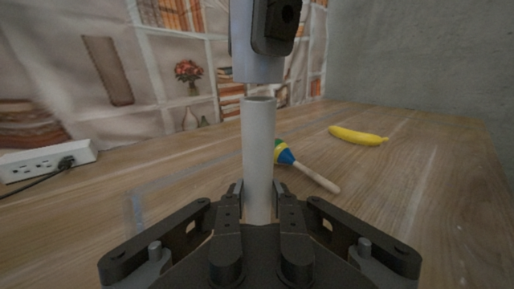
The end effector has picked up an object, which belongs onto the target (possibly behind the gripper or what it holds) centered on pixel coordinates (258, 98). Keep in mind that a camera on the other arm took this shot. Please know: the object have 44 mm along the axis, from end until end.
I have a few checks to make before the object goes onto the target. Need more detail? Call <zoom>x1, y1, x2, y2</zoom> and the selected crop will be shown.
<zoom>220, 20, 320, 120</zoom>
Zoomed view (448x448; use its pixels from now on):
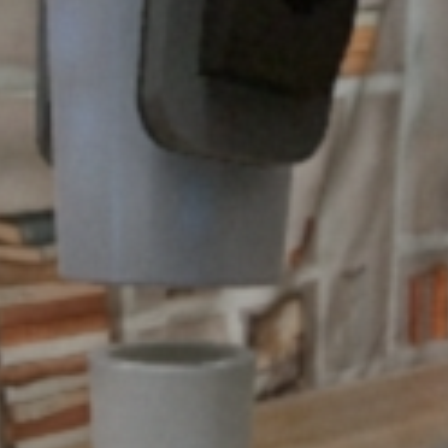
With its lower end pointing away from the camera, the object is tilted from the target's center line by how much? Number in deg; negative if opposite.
-1
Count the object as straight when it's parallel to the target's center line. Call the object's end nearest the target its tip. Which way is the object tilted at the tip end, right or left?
Left
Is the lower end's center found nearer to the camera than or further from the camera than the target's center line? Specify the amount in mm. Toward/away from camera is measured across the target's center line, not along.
Hard to tell from this view: somewhere between 8.0 mm nearer and 7.0 mm further. I'd look again from closer, or from another side.
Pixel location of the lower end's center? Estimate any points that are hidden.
(170, 279)
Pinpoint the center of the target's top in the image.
(172, 351)
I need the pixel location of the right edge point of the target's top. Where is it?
(256, 350)
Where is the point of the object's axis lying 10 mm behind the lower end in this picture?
(172, 206)
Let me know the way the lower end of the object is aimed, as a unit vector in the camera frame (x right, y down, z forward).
[-0.02, 0.90, 0.43]
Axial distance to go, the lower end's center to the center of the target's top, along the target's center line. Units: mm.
10.6 mm
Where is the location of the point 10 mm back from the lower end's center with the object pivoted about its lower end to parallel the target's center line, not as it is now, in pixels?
(170, 206)
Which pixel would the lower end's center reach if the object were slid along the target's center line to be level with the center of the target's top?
(170, 351)
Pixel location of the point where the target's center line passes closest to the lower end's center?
(171, 279)
